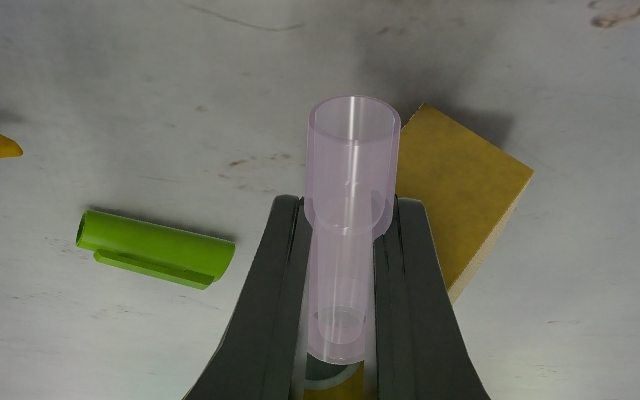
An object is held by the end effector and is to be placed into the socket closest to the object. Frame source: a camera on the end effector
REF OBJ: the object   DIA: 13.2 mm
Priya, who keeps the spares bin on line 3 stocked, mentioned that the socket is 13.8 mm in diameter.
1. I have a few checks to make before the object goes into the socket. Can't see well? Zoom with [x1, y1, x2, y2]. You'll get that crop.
[190, 20, 570, 400]
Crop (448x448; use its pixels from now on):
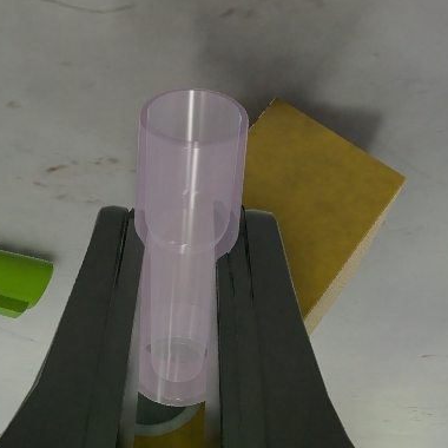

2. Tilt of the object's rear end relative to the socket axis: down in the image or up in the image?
Up

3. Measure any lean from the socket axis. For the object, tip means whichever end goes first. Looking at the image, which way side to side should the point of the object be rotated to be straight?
Right

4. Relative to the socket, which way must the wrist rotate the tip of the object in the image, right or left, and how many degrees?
Right, 2.8 degrees
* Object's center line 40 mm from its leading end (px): [194, 114]
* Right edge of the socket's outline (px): [198, 375]

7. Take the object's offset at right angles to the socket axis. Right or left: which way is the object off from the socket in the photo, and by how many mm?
Right, 3.9 mm

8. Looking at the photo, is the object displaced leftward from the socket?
No
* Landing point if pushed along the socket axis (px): [176, 377]
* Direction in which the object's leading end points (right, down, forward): [-0.03, 0.78, 0.62]
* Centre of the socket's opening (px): [148, 375]

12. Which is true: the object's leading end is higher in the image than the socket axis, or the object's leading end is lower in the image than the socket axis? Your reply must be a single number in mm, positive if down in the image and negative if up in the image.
0.4
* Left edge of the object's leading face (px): [127, 367]
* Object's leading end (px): [176, 368]
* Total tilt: 28.2°
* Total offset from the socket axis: 3.9 mm
